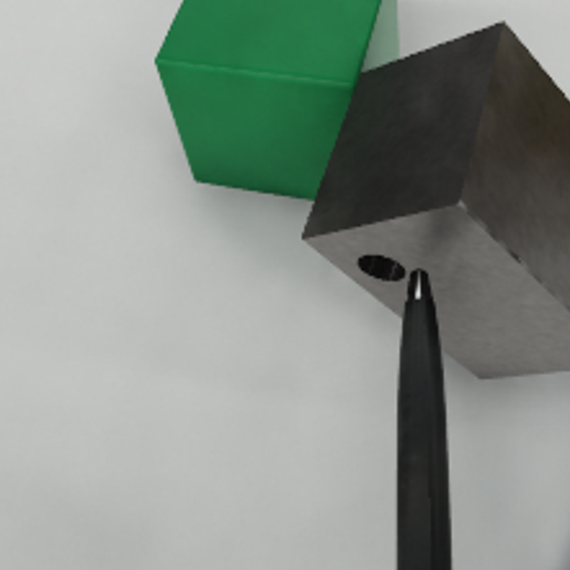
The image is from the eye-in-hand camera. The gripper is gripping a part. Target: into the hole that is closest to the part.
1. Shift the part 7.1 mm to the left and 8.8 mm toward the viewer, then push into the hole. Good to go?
Not yet. That move goes the wrong way. Swing the part's back end 13.8 degrees to the left and 5.4 degrees away from the viewer, pivoting on its leading end. Shift the part 7.1 mm to the left and 8.8 mm away from the viewer. Then slide it straight in.
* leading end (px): [418, 272]
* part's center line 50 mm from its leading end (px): [423, 532]
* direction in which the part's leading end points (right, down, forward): [0.00, -0.75, 0.66]
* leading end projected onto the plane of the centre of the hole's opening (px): [423, 257]
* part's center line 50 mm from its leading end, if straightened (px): [346, 527]
